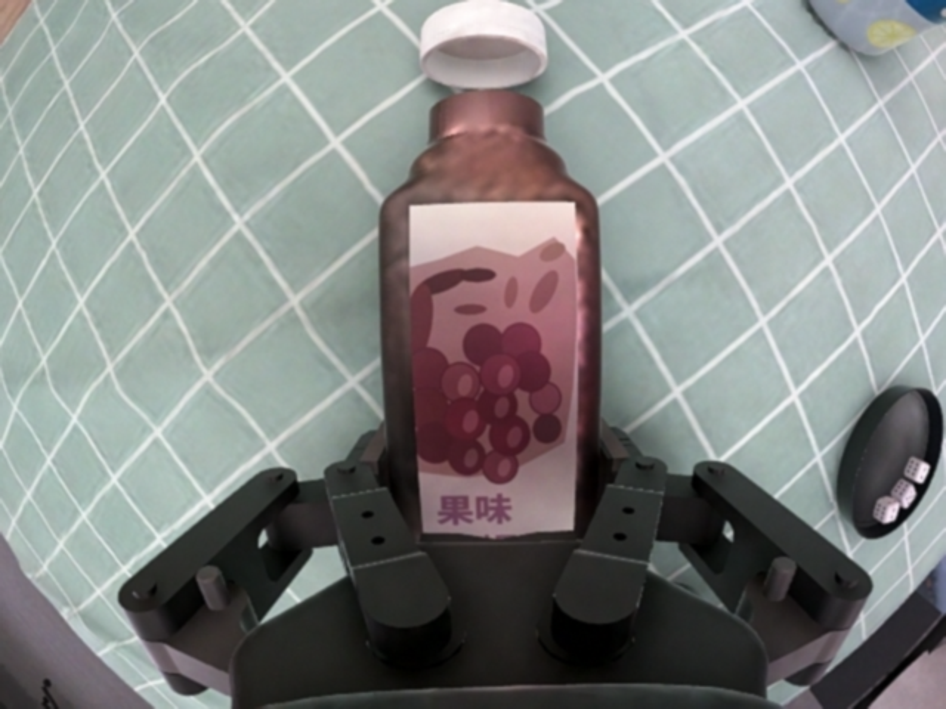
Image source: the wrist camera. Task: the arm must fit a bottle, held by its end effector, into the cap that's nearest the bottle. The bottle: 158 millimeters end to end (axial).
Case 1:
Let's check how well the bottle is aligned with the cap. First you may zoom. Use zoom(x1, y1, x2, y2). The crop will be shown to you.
zoom(210, 0, 790, 580)
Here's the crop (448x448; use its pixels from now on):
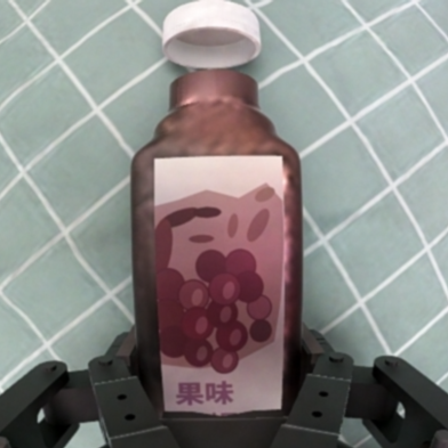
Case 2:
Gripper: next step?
Swing the bottle's tail end 5 deg away from the camera, pivoting on its leading end. Then guide it straight in.
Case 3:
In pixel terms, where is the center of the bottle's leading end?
(213, 89)
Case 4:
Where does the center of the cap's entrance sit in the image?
(211, 50)
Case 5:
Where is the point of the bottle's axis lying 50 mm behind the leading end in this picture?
(217, 208)
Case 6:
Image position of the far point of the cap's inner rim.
(212, 67)
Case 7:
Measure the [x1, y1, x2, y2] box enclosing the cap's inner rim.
[167, 29, 256, 67]
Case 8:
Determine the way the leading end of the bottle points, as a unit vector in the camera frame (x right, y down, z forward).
[-0.03, -1.00, -0.08]
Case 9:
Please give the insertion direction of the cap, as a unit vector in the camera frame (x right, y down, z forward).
[-0.02, -0.99, -0.16]
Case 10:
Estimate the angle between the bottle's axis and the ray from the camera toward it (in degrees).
65 deg
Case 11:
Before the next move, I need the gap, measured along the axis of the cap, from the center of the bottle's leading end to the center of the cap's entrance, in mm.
18.5 mm
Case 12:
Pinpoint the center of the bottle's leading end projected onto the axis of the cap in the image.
(212, 89)
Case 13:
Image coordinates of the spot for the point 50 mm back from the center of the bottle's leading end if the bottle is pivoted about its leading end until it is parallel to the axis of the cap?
(215, 209)
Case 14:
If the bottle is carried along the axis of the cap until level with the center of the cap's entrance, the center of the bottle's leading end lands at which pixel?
(212, 50)
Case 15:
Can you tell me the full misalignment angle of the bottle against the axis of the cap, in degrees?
5 deg
